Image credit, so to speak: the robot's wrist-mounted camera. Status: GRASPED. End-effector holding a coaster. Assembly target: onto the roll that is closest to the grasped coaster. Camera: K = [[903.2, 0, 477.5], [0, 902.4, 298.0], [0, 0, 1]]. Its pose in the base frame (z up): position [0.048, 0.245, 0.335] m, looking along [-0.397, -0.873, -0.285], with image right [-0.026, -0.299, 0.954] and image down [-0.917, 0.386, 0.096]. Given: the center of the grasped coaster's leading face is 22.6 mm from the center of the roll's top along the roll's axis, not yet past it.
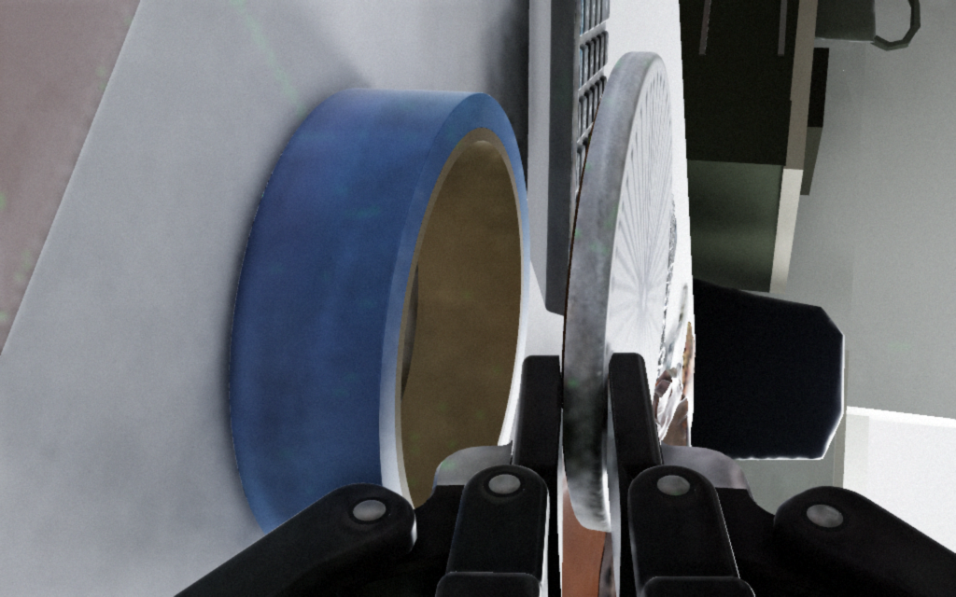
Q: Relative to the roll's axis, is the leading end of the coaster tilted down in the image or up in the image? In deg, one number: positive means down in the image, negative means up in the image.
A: 0
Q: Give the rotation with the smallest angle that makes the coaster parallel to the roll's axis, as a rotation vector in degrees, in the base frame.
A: [0, -1, 0]
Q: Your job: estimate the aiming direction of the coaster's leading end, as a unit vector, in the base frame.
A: [-0.01, 0.00, -1.00]
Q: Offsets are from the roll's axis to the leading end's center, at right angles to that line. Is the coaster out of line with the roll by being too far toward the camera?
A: No
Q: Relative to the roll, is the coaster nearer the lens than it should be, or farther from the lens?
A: Farther
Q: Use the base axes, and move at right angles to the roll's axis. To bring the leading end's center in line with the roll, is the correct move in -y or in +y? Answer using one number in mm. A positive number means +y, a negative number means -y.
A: 29.3
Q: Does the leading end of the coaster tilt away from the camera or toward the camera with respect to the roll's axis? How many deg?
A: 0°
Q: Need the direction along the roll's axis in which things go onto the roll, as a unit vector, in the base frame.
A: [0.00, 0.00, -1.00]
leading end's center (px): [608, 291]
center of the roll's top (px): [471, 336]
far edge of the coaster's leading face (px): [636, 299]
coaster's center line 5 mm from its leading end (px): [631, 293]
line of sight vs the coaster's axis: 81°
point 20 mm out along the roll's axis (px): [569, 347]
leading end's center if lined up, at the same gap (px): [582, 349]
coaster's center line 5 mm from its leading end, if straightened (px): [631, 293]
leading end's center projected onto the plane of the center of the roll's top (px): [510, 282]
